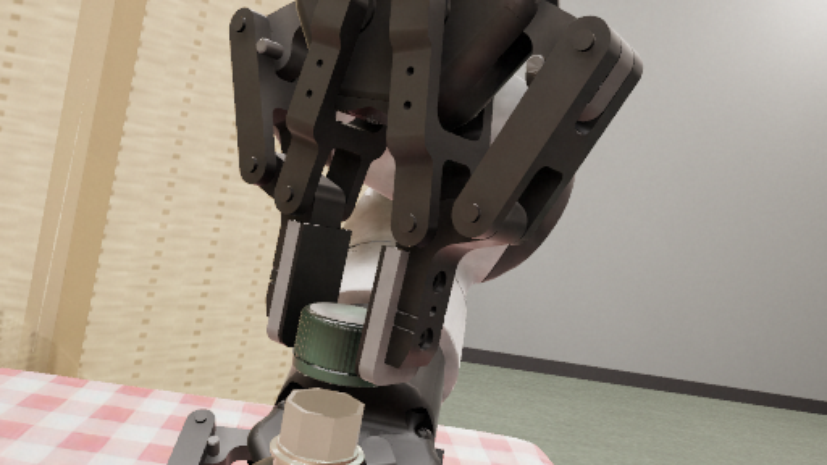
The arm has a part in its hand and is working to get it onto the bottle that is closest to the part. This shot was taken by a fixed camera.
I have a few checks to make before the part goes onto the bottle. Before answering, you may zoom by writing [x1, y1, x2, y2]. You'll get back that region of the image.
[230, 255, 440, 465]
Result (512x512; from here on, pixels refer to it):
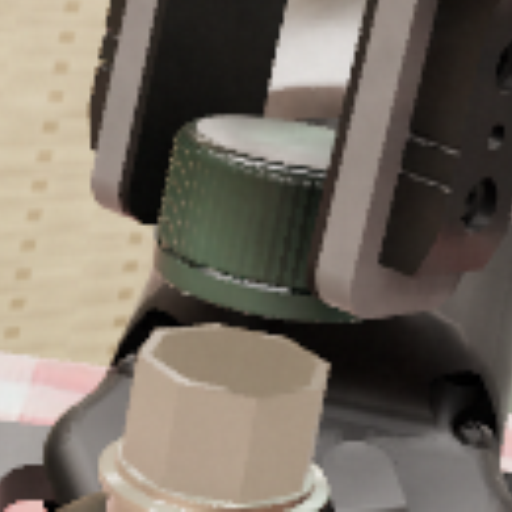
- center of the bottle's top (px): (235, 358)
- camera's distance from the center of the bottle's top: 22.1 cm
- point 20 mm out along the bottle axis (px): (261, 204)
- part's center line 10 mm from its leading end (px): (287, 202)
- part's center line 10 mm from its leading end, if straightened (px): (286, 202)
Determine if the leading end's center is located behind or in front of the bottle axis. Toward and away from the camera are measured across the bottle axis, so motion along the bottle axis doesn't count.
in front
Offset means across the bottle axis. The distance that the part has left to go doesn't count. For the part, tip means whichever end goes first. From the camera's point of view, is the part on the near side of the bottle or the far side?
The near side.
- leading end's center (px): (272, 281)
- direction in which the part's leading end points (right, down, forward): [-0.19, 0.98, 0.07]
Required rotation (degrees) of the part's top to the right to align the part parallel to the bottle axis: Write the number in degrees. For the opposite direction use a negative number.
-1.1
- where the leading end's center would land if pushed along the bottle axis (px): (257, 372)
